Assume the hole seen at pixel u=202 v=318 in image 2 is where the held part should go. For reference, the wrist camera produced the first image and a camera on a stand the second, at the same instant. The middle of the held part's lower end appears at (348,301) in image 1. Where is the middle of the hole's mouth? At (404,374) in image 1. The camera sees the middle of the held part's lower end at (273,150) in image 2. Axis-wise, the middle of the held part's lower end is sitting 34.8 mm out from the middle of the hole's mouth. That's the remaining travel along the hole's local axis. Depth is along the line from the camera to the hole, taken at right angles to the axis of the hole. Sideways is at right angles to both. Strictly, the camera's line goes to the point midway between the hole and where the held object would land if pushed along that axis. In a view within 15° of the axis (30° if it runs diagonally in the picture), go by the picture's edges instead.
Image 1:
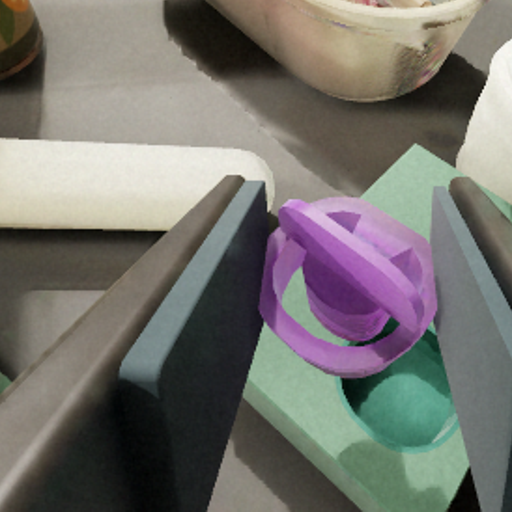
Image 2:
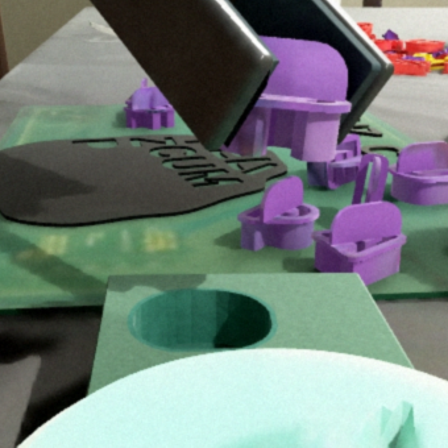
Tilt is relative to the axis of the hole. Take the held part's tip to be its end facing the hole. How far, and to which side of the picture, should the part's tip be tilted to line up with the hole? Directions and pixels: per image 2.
4.8° to the right

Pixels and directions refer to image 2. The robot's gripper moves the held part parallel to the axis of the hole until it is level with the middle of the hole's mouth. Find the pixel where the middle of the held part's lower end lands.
(267,299)

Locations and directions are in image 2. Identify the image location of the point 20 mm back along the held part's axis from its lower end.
(285,53)

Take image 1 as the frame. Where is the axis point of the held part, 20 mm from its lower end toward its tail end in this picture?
(347,245)

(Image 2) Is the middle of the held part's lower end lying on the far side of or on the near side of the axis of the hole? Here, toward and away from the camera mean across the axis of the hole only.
Far side

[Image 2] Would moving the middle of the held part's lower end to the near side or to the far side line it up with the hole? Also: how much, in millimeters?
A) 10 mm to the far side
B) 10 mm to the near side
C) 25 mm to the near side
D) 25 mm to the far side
B

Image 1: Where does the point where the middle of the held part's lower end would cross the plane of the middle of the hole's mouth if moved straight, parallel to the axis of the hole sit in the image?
(331,362)

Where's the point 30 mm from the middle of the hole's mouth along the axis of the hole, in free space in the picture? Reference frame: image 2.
(203,184)

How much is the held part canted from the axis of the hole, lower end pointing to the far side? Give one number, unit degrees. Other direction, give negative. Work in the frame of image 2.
-5.4

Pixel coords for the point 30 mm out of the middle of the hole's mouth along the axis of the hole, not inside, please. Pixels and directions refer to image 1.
(438,328)

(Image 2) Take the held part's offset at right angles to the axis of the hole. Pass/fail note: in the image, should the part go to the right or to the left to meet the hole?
To the left
